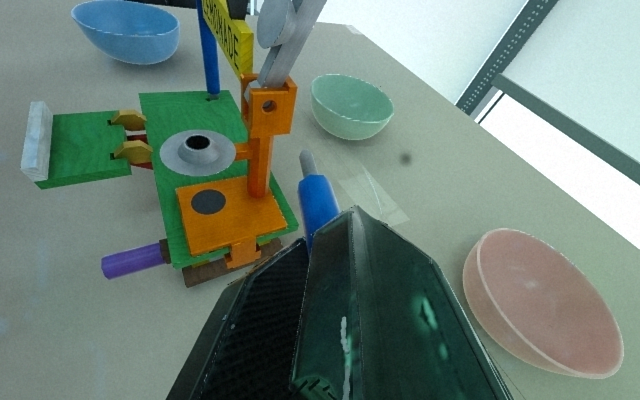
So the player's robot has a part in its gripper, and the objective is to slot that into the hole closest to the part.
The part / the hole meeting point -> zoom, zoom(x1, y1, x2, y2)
zoom(200, 90, 350, 240)
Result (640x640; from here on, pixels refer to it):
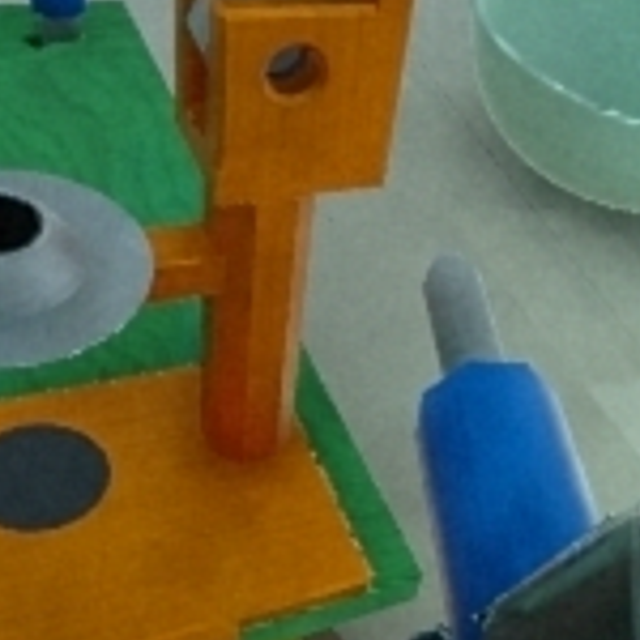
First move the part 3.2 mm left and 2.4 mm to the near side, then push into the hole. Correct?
No. Swing the part's tail end 10° right and 19° to the far side, pivoting on its leading end. Then make that move, and push it straight in.
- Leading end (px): (447, 265)
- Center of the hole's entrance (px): (294, 74)
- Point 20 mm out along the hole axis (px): (360, 183)
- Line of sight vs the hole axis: 39°
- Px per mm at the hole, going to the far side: 7.2
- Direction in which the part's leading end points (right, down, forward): [-0.18, -0.67, 0.72]
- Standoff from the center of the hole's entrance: 33.7 mm
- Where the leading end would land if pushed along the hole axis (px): (327, 73)
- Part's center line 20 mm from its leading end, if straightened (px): (536, 406)
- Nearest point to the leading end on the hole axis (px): (412, 269)
